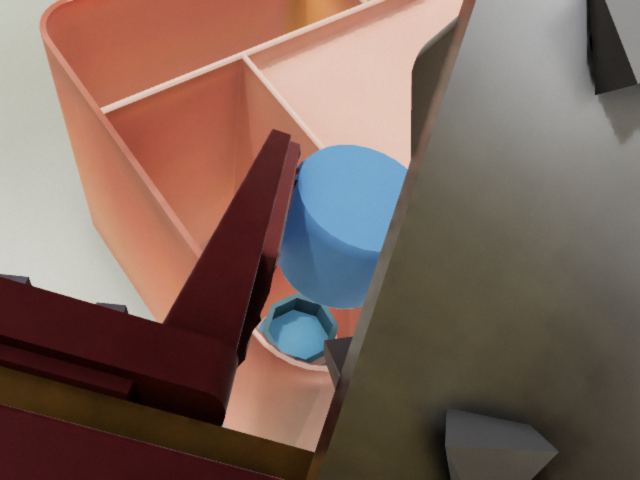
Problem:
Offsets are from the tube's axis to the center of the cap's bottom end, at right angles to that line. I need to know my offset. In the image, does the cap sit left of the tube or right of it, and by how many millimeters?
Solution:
Right of it, 1.6 mm
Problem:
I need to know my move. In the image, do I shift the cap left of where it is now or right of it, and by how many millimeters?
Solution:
Left of it, 1.6 mm
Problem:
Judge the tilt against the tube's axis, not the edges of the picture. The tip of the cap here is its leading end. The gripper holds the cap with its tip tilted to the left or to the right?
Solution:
The tip is tilted to the left.
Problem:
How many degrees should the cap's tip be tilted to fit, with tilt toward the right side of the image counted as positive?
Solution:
4°
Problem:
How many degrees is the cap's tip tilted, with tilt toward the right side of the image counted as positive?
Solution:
-4°
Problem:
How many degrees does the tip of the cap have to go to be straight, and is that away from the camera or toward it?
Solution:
9°, away from the camera
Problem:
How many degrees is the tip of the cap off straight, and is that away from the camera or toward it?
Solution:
9°, toward the camera
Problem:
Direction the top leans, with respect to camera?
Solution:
Away from the camera.
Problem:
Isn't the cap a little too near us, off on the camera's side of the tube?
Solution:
Yes
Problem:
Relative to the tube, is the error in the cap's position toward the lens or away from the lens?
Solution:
Toward the lens
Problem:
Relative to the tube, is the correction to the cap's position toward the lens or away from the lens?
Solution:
Away from the lens
